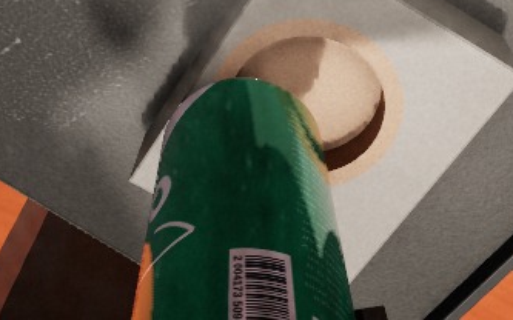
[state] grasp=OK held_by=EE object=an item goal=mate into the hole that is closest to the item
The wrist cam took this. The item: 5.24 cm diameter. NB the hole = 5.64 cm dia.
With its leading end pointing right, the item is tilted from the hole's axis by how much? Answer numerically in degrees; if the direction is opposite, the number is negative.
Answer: -4.1
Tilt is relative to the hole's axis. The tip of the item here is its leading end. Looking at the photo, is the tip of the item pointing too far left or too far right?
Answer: It's pointing too far left.
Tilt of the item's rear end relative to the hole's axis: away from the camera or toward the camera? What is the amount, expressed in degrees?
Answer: Toward, 1.4°
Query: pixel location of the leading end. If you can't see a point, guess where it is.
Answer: (242, 138)
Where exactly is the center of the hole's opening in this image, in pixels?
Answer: (306, 107)
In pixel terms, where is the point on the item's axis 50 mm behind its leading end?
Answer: (242, 227)
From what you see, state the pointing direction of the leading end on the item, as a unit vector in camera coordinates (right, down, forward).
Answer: [-0.03, -0.35, 0.93]
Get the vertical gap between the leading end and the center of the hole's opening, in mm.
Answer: 22 mm
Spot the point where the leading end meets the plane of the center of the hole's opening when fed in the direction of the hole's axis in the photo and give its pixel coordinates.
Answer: (246, 106)
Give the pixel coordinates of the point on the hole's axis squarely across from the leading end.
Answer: (306, 139)
